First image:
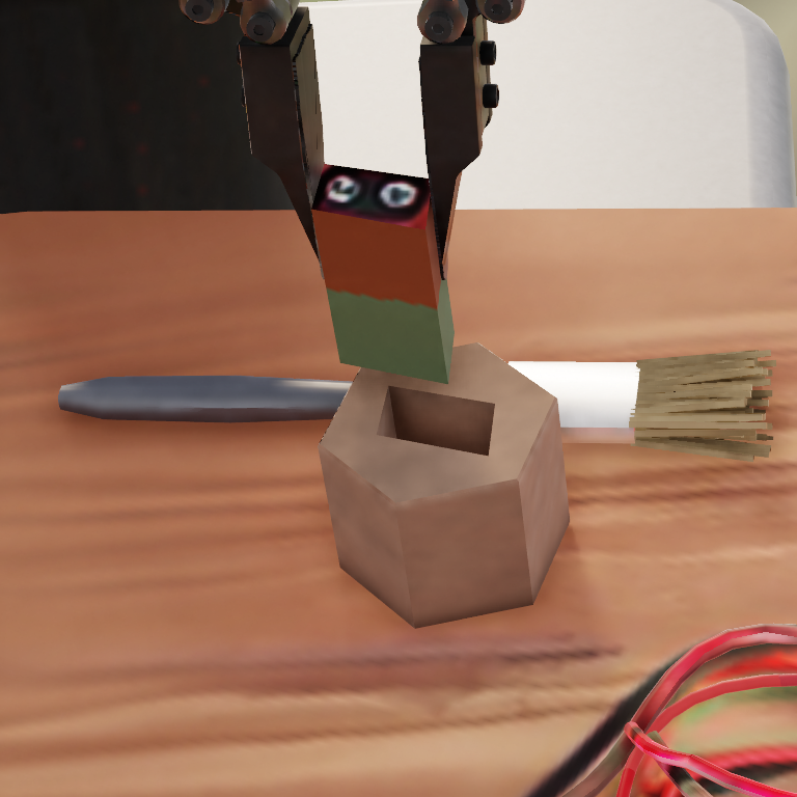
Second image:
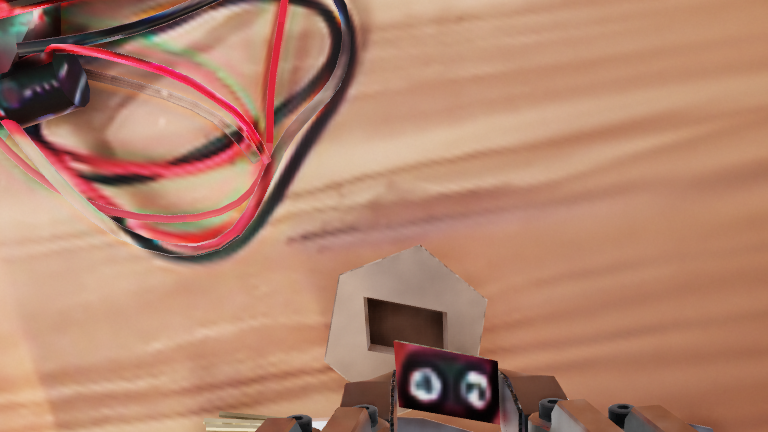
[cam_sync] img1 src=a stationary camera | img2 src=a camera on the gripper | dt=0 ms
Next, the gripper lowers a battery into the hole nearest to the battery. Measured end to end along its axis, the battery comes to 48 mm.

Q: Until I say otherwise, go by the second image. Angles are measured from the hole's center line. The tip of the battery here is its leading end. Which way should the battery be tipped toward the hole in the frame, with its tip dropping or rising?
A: rising
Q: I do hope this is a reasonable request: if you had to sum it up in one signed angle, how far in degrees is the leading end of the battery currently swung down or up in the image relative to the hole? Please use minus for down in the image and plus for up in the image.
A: -4°
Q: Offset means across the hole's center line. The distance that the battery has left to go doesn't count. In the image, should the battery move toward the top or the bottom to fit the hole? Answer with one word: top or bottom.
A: top
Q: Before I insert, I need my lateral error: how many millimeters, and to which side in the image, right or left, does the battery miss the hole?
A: 10.2 mm, right
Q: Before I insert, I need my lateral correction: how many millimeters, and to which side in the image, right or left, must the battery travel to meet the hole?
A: 10.2 mm, left
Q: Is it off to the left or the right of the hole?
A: right
